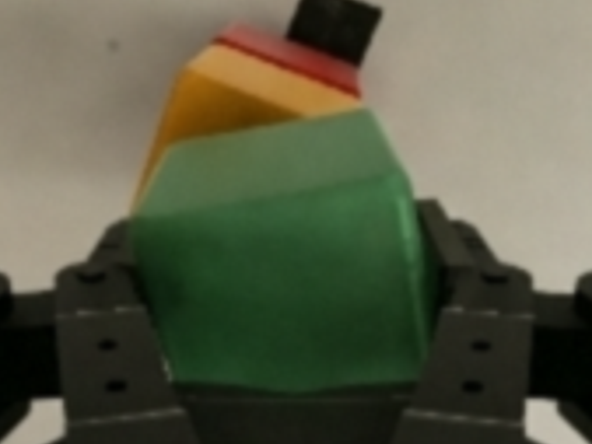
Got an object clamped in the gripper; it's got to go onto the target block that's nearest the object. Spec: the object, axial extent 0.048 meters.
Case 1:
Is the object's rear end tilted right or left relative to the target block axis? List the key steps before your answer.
Leading end at (289, 220)
30 mm back along its center line: (290, 280)
If it were straight, that would be at (278, 277)
The difference has a component of 13.1 px right
At about 5.2 px/mm, that's 13.1 / 5.2 = 2.5 mm
Its rear end leans asin(2.5 / 30) = 5° that way, so its leading end points left
Answer: Right

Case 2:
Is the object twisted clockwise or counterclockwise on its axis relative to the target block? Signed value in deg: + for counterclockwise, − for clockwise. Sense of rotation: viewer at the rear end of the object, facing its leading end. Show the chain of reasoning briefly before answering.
Across its leading end, its midline runs from (189, 237) to (389, 201)
Matched to the target block, that would run from (192, 186) to (382, 251)
So it's rolled about 32° counterclockwise
Answer: 32

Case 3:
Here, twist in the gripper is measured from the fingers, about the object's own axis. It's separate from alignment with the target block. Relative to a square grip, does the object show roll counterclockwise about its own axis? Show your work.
Across its leading end, its midline runs from (189, 237) to (389, 201)
Square in the fingers, that would run from (187, 219) to (390, 219)
So it's rolled about 11° counterclockwise
Answer: Yes
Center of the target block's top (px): (238, 193)
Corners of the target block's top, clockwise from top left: (179, 68), (367, 142), (294, 306), (121, 238)
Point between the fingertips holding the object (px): (292, 249)
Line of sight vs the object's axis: 23 degrees
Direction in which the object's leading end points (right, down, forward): [-0.03, -0.15, 0.99]
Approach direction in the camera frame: [0.05, -0.13, 0.99]
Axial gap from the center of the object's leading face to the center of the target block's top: 7.5 mm
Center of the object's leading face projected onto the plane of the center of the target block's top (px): (291, 209)
